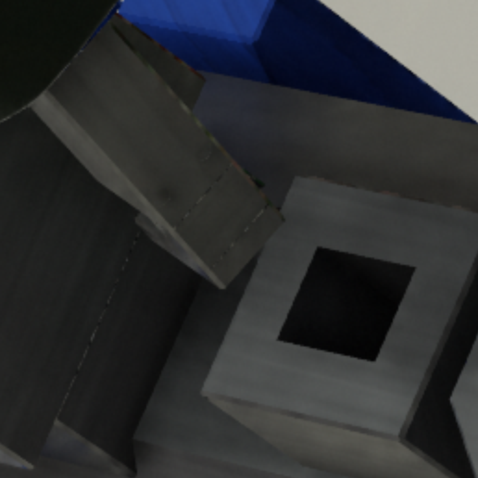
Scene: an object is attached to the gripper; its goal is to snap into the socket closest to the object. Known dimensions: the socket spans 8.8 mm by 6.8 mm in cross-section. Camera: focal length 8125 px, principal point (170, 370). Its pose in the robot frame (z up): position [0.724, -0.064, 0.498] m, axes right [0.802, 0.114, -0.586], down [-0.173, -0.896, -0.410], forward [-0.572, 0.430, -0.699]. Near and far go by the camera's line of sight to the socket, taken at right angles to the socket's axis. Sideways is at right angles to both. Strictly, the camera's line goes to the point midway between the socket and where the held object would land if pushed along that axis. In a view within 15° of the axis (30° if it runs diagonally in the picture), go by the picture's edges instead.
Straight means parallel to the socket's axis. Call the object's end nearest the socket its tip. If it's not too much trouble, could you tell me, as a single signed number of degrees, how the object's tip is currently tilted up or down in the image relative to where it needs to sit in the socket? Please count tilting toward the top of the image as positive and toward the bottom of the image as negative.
-9°

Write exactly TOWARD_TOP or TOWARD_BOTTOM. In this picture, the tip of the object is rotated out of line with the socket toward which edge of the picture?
TOWARD_BOTTOM

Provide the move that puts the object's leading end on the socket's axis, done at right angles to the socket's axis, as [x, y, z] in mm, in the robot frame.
[-1.5, 2.4, 0.0]

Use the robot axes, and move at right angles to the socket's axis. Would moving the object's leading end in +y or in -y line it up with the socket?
+y

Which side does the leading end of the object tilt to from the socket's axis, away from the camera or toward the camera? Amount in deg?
away, 1 degree

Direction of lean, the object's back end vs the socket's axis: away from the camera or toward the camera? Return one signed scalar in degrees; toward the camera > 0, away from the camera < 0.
1

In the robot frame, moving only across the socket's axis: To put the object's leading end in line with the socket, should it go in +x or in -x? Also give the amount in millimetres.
-x, 1.5 mm

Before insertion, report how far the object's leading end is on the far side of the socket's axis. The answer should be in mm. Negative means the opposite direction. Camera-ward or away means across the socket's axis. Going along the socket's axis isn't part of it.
-2.6

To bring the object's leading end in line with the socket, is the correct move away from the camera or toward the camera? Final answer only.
away

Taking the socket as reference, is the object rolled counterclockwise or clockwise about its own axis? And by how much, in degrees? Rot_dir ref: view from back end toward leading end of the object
clockwise, 17 degrees

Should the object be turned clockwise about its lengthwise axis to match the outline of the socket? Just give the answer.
no

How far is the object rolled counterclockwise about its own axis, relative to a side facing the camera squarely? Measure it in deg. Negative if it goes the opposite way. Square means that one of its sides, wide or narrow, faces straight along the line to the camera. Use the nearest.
9

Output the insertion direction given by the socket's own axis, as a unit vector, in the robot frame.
[0.00, 0.00, -1.00]
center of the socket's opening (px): (346, 304)
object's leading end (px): (219, 230)
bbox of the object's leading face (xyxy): [150, 168, 289, 293]
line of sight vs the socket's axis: 45 degrees
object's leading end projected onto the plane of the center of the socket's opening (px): (361, 333)
